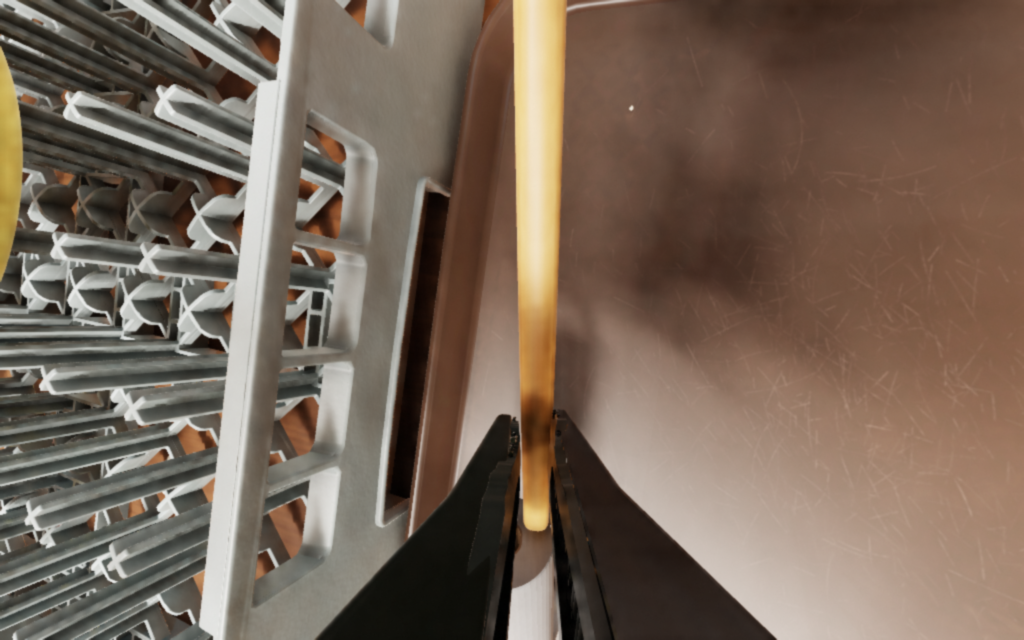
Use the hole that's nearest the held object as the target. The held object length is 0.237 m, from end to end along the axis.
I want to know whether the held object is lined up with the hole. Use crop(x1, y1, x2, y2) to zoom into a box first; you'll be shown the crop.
crop(430, 430, 600, 600)
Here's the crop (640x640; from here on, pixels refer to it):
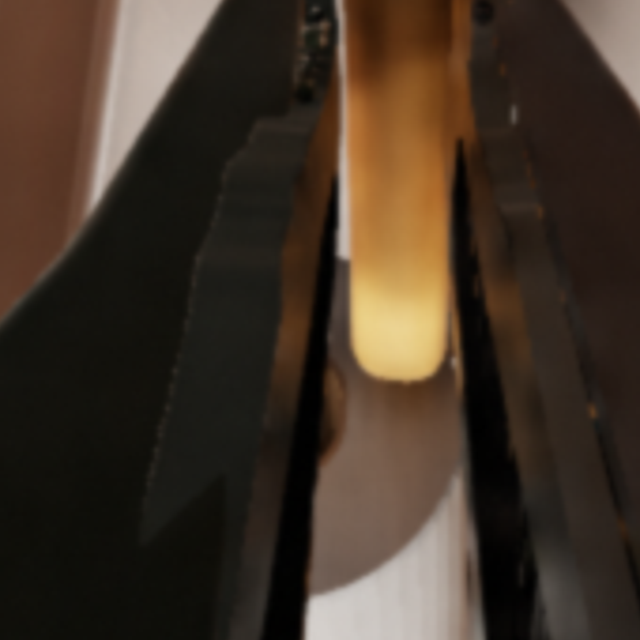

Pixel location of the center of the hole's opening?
(275, 407)

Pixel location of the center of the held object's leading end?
(399, 343)

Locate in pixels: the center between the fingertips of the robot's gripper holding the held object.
(407, 16)

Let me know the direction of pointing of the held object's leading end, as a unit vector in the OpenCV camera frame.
[0.02, 0.86, 0.51]

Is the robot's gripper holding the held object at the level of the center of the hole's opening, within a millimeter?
Yes

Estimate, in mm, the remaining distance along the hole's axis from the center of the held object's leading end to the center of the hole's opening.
0.1 mm

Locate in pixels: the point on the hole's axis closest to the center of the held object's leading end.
(275, 406)

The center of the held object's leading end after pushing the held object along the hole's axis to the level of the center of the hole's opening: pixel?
(399, 344)

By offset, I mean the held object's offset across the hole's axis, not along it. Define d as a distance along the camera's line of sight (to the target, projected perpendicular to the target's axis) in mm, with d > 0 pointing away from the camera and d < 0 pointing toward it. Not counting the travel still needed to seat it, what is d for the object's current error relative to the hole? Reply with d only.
4.4

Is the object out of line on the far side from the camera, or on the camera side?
On the far side from the camera, 4.4 mm.

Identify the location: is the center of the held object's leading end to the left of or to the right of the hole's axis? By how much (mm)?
Right, 9.4 mm

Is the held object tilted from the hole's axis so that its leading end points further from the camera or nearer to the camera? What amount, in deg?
Further, 1 degree
